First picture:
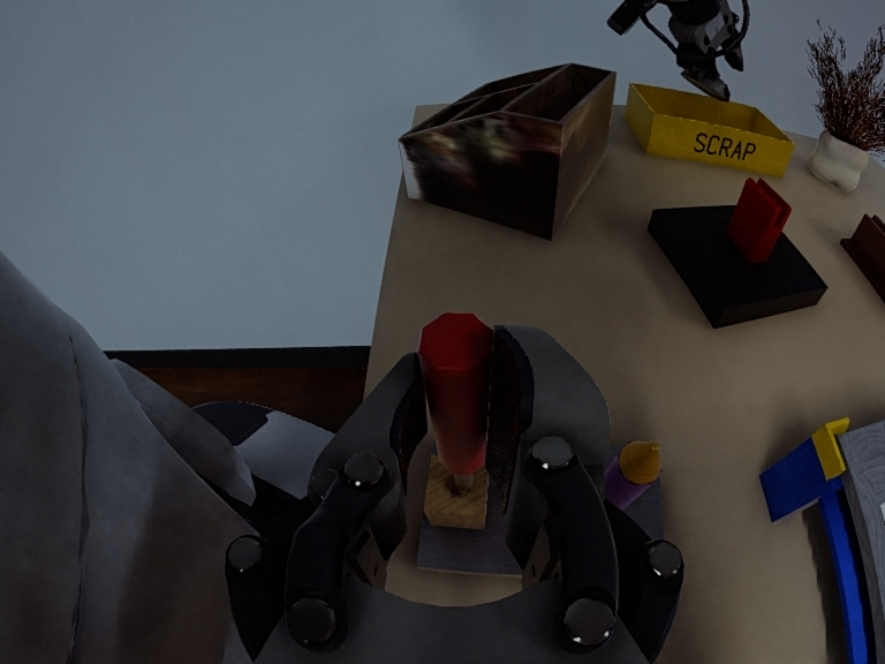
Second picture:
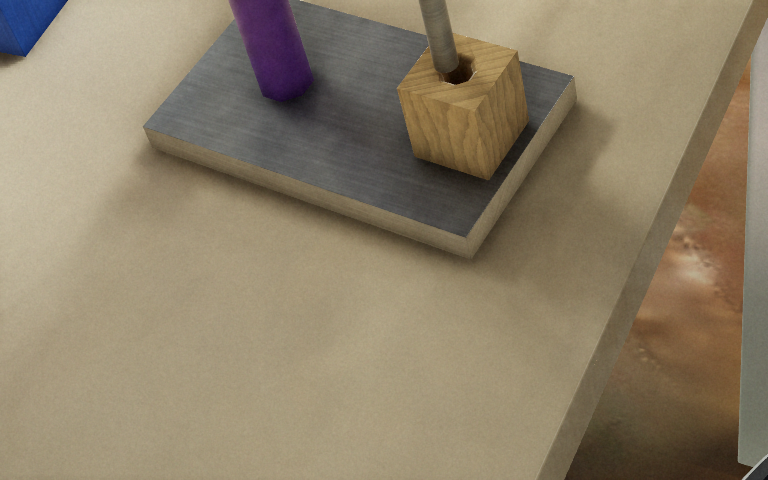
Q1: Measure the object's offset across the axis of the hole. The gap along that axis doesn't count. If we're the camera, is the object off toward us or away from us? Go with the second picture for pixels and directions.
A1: away from us

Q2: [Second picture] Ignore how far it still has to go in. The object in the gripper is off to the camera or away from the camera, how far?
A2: Away from the camera, 1.5 mm.

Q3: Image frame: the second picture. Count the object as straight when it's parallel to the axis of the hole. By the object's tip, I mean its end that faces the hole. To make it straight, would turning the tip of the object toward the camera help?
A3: No

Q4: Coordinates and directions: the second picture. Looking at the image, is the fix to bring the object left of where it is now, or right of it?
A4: The fix is to bring it right.
